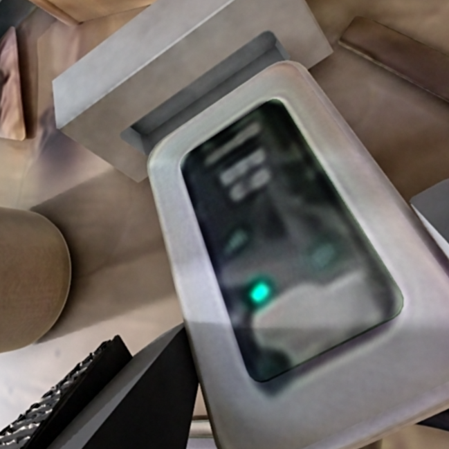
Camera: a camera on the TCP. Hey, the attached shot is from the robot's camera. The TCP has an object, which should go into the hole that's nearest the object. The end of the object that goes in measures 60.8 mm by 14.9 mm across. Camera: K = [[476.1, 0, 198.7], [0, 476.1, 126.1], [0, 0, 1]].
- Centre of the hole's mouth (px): (204, 98)
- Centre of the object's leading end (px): (222, 112)
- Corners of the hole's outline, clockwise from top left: (116, 135), (270, 26), (292, 60), (148, 158)
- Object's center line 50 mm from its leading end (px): (279, 235)
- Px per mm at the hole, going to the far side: 2.1
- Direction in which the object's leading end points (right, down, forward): [-0.26, -0.67, 0.69]
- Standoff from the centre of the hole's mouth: 10.0 mm
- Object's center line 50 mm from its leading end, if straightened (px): (279, 237)
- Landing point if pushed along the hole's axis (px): (214, 93)
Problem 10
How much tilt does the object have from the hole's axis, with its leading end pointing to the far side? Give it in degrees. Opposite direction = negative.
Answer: 0.7
